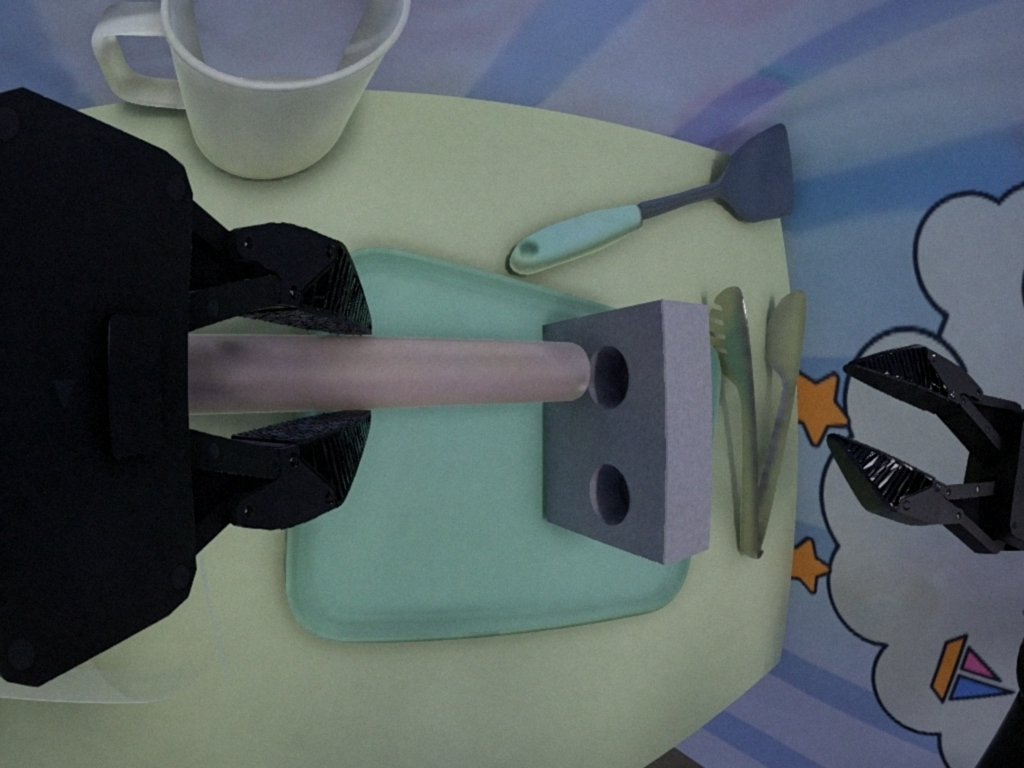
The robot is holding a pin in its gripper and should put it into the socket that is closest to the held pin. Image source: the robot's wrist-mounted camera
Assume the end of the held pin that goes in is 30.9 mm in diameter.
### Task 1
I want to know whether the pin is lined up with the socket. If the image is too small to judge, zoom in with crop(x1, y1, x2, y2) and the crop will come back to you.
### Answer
crop(360, 200, 680, 520)
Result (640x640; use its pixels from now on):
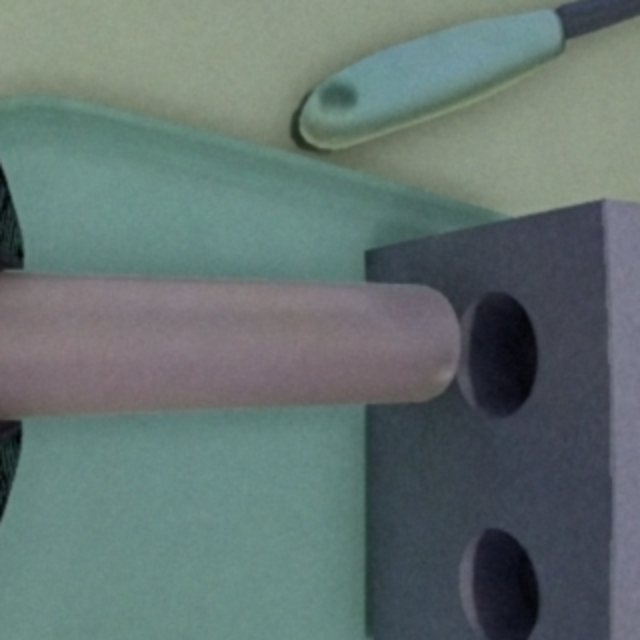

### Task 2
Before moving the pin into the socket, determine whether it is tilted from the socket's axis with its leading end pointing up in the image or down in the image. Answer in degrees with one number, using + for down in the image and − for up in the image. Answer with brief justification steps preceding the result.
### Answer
Leading end at [426, 343]
50 mm back along its center line: [259, 343]
If it were straight, that would be at [252, 345]
The difference has a component of 1.6 px up in the image
At about 4.29 px/mm, that's 1.6 / 4.29 = 0.4 mm
Its back end leans asin(0.4 / 50) = 0° that way
Final answer: 0

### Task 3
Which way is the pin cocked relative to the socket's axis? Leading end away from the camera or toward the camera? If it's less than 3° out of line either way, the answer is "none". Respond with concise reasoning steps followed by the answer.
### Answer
Leading end at [426, 343]
50 mm back along its center line: [259, 343]
If it were straight, that would be at [252, 345]
The difference has a component of 6.5 px toward the camera
At about 1.88 px/mm, that's 6.5 / 1.88 = 3.5 mm
Its back end leans asin(3.5 / 50) = 4° that way, so its leading end points away from the camera
Final answer: away

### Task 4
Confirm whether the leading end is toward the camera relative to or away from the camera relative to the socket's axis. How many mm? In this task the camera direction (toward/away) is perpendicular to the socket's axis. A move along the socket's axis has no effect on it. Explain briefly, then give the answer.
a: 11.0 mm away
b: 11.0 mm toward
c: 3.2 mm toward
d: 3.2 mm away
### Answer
Leading end at [426, 343], socket at [493, 355]
Gap along the axis ≈ 13.7 mm
Pushed straight in, it lands at [467, 343]
Its miss has a component of 26.1 px away from the camera
Scale that way ≈ 2.37 px/mm
Offset = 26.1 / 2.37 = 11.0 mm
Final answer: a
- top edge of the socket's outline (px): [492, 289]
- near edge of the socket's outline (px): [537, 355]
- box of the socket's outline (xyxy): [454, 291, 537, 419]
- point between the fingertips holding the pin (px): [4, 345]
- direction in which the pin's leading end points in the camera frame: [0.84, -0.02, 0.54]
